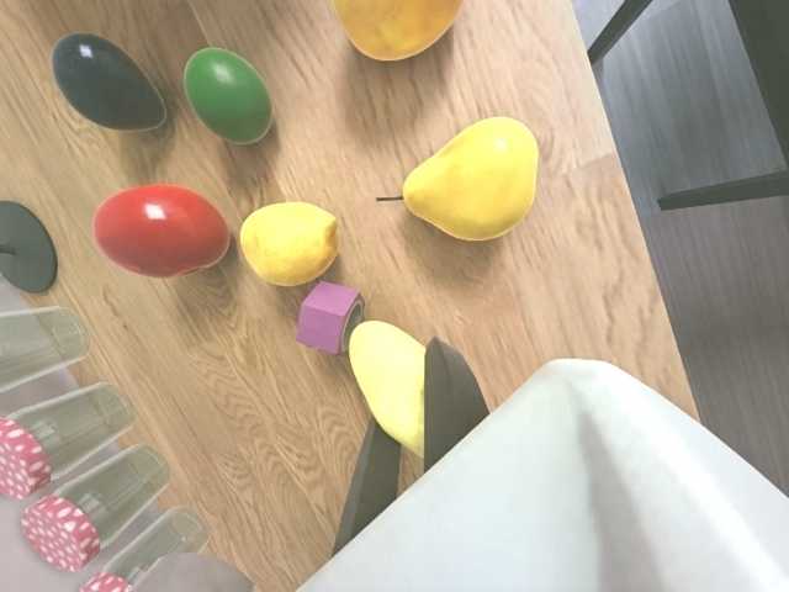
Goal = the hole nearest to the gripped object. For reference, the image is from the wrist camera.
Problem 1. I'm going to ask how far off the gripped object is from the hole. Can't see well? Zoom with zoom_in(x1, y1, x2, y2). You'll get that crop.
zoom_in(320, 280, 470, 430)
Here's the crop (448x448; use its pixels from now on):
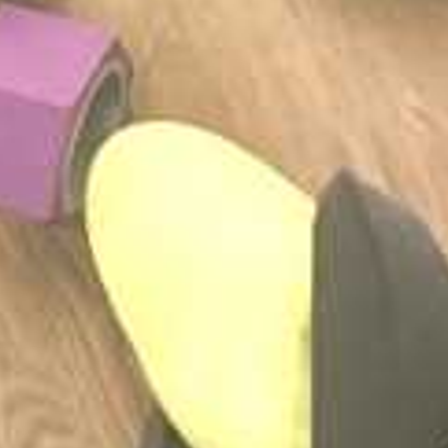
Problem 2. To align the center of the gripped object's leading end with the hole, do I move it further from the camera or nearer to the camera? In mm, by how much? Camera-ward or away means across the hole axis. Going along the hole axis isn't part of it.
Unclear from this view: probably between 7.0 mm nearer and 9.0 mm further. I'd look again from closer, or from another side.
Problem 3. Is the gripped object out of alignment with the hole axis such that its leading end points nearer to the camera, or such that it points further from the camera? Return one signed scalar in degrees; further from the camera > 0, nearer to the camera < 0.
12.8
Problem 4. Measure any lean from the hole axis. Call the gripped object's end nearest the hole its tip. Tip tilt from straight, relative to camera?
12.8° away from the camera.
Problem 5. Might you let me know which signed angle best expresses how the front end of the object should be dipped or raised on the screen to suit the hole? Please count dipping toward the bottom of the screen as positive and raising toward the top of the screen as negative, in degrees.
+30.1°
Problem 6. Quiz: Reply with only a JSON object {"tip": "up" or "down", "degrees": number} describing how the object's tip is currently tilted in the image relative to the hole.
{"tip": "up", "degrees": 30.1}
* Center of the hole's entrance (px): (96, 135)
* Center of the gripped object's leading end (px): (113, 141)
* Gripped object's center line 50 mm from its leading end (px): (238, 286)
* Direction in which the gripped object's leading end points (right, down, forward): [-0.65, -0.65, 0.39]
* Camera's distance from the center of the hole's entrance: 21.2 cm
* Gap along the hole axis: 6.0 mm
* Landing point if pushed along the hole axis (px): (92, 135)
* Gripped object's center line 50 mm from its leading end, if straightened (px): (297, 193)
